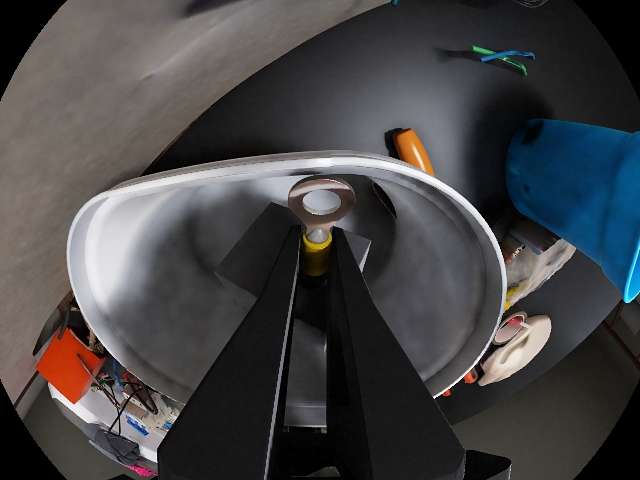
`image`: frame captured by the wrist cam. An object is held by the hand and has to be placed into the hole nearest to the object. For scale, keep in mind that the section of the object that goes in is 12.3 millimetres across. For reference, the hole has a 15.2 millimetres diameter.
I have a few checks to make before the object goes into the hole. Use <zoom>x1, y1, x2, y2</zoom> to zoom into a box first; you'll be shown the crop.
<zoom>250, 160, 400, 310</zoom>
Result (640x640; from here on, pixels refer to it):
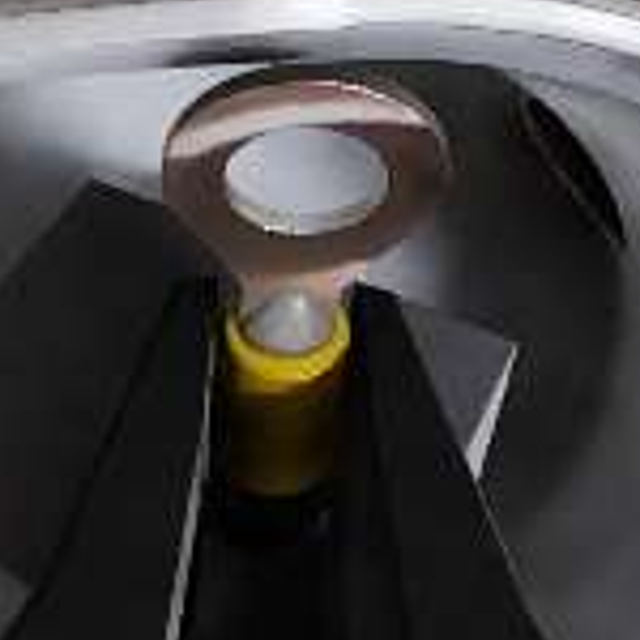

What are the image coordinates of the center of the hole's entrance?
[256, 481]

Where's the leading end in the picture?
[272, 433]

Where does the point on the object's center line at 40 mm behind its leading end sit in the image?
[311, 131]

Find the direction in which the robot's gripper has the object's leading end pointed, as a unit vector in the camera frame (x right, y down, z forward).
[-0.08, 0.50, 0.86]

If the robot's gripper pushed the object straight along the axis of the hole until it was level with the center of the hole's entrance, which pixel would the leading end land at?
[275, 496]

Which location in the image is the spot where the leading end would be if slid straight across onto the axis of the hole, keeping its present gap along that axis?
[251, 417]

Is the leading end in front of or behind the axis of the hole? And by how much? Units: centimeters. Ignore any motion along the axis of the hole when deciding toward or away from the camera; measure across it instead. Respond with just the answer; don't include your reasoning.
In front, 0.2 cm

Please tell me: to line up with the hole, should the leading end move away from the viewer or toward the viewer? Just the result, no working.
Away

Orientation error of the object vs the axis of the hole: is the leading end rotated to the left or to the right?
Left

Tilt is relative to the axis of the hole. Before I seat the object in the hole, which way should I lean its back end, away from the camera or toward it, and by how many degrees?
Away from the camera, by 6 degrees.

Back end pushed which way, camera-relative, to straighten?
Away from the camera.

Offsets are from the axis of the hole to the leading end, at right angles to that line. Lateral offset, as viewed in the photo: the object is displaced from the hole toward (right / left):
Right

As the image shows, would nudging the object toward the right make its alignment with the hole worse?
Yes
